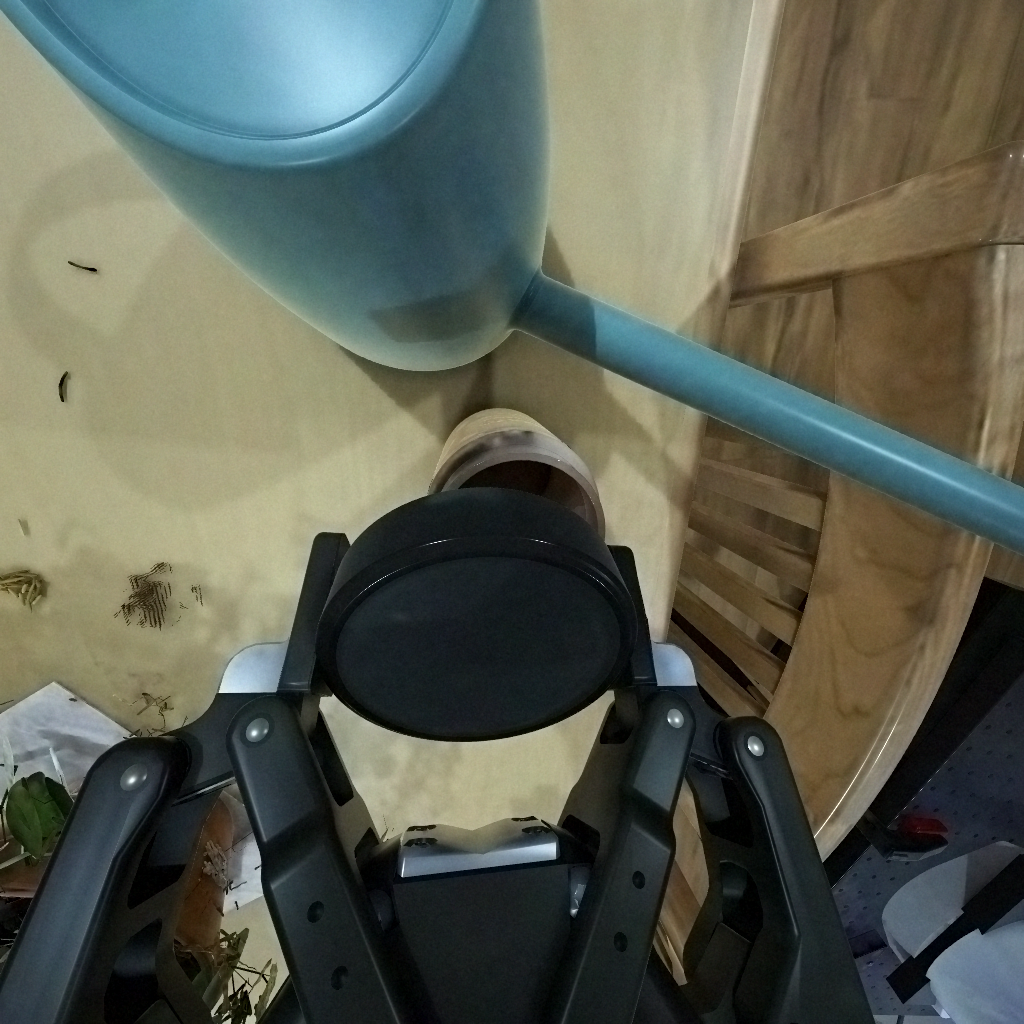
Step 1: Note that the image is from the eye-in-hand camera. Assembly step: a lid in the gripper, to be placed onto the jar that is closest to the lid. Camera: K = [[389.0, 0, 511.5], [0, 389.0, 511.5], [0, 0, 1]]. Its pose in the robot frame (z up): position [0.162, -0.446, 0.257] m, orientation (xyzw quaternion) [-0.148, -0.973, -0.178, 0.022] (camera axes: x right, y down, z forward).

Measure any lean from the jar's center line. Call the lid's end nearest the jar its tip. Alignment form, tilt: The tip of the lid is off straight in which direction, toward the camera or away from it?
The tip is off straight by 14° toward the camera.

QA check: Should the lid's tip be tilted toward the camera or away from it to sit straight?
The tip should be tilted 14° away from the camera.

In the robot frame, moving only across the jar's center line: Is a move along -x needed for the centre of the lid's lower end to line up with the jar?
yes

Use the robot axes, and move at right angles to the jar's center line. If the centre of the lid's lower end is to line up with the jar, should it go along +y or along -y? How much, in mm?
+y, 4 mm

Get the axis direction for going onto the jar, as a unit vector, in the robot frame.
[0.00, 0.00, -1.00]

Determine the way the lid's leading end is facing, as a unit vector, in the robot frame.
[-0.06, -0.23, -0.97]

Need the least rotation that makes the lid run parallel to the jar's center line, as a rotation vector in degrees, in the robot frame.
[13, -3, 0]

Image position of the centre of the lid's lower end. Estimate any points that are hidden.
(480, 606)

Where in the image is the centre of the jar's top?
(519, 539)

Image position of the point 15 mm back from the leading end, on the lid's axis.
(483, 654)

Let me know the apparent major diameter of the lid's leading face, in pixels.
282 px

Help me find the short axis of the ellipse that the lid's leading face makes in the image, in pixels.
200 px

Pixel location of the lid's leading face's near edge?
(454, 488)

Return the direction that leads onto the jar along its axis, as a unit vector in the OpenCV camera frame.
[-0.10, -0.34, 0.94]

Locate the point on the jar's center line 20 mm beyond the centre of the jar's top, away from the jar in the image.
(526, 564)

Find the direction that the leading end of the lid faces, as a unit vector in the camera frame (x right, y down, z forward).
[-0.10, -0.55, 0.83]

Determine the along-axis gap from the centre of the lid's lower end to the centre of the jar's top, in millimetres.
43 mm

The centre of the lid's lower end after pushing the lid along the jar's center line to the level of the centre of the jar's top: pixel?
(478, 541)
